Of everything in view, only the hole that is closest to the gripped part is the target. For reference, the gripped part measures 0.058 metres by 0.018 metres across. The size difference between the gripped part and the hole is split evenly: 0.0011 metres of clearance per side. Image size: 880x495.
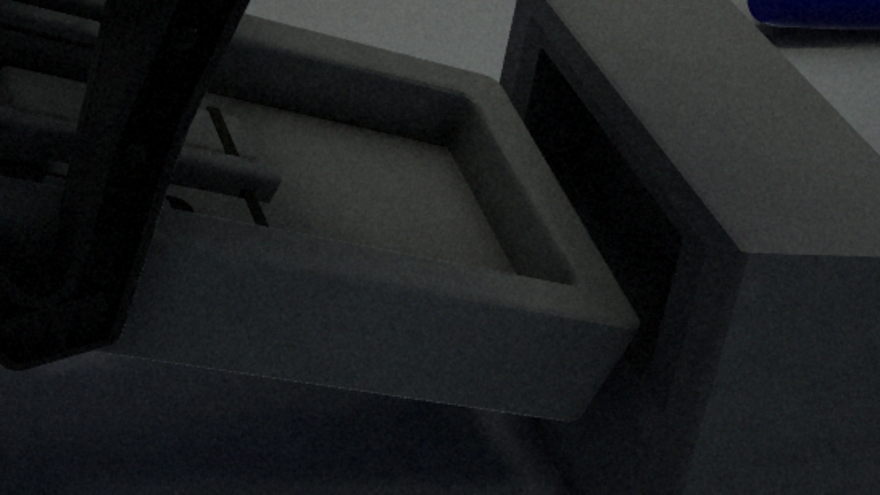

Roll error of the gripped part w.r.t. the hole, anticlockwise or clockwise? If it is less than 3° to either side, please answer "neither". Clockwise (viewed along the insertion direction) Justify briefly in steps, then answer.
Across its leading end, its midline runs from (509, 289) to (569, 194)
Matched to the hole, that would run from (513, 294) to (565, 188)
So it's rolled about 9° clockwise
Answer: clockwise
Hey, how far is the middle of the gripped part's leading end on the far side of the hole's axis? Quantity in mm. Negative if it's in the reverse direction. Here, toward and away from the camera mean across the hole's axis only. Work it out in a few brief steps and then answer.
Leading end at (539, 242), hole at (590, 197)
Gap along the axis ≈ 5.5 mm
Pushed straight in, it lands at (574, 243)
Its miss has a component of 14.4 px further from the camera
Scale that way ≈ 2.65 px/mm
Offset = 14.4 / 2.65 = 5.4 mm
Answer: 5.4
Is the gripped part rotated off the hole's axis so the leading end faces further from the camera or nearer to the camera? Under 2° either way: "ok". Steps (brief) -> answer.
If it were straight, the gripped part would be seen about 69° from end-on
It's seen about 55° from end-on
Its rear end leans 69 - 55 = 14° nearer to the camera, so its leading end points further from the camera
Answer: further
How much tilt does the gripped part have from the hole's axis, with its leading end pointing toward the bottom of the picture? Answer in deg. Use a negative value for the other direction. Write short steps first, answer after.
Leading end at (539, 242)
50 mm back along its center line: (229, 178)
If it were straight, that would be at (194, 231)
The difference has a component of 54.1 px toward the top of the picture
At about 7.54 px/mm, that's 54.1 / 7.54 = 7.2 mm
Its rear end leans asin(7.2 / 50) = 8° that way, so its leading end points toward the bottom of the picture
Answer: 8
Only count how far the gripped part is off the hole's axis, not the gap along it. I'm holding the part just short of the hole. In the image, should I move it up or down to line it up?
up
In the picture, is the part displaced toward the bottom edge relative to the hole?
Yes
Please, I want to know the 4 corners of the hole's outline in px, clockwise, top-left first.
(540, 45), (683, 238), (648, 372), (514, 164)
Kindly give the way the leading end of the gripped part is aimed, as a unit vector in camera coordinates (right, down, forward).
[0.81, 0.18, 0.56]
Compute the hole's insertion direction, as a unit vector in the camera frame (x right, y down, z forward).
[0.94, 0.03, 0.35]
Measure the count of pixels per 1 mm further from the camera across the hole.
2.7
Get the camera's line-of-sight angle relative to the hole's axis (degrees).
68°
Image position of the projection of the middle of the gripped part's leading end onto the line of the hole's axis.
(554, 196)
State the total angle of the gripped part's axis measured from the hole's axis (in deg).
16°
